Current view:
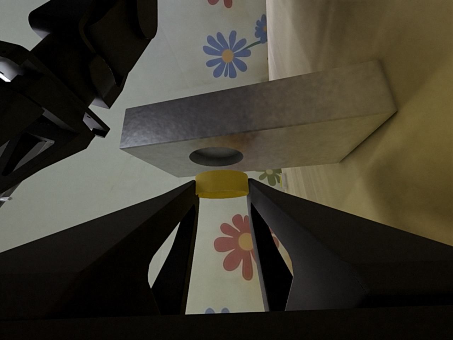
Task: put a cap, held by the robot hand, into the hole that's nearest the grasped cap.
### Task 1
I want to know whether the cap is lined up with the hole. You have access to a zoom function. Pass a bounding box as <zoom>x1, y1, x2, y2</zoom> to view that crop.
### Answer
<zoom>130, 120, 250, 240</zoom>
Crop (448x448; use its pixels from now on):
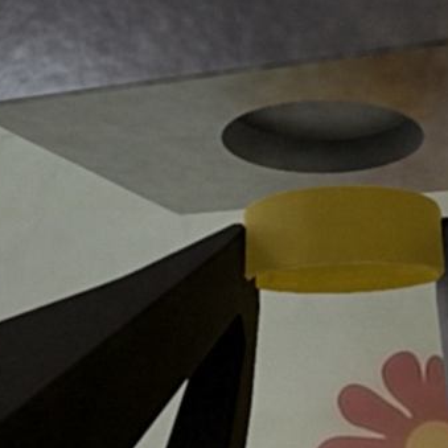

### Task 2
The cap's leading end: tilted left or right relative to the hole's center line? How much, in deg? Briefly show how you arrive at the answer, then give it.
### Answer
Leading end at (341, 211)
10 mm back along its center line: (344, 278)
If it were straight, that would be at (343, 278)
The difference has a component of 1.0 px right
At about 6.95 px/mm, that's 1.0 / 6.95 = 0.1 mm
Its tail end leans asin(0.1 / 10) = 1° that way, so its leading end points left
Final answer: left, 1 degree

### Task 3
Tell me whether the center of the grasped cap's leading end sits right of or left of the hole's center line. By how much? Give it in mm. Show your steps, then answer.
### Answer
Leading end at (341, 211), hole at (323, 142)
Gap along the axis ≈ 10.3 mm
Pushed straight in, it lands at (340, 146)
Its miss has a component of 17.1 px right
Scale that way ≈ 6.61 px/mm
Offset = 17.1 / 6.61 = 2.6 mm
Final answer: right, 2.6 mm

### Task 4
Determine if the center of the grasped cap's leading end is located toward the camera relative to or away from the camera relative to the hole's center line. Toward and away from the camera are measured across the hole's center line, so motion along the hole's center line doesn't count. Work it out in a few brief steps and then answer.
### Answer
Leading end at (341, 211), hole at (323, 142)
Gap along the axis ≈ 10.3 mm
Pushed straight in, it lands at (340, 146)
Its miss has a component of 4.3 px away from the camera
Scale that way ≈ 2.35 px/mm
Offset = 4.3 / 2.35 = 1.8 mm
Final answer: away
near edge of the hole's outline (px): (321, 100)
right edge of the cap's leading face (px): (439, 208)
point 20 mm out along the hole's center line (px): (325, 274)
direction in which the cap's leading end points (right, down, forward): [-0.04, -0.96, 0.29]
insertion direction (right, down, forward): [-0.03, -0.96, 0.29]
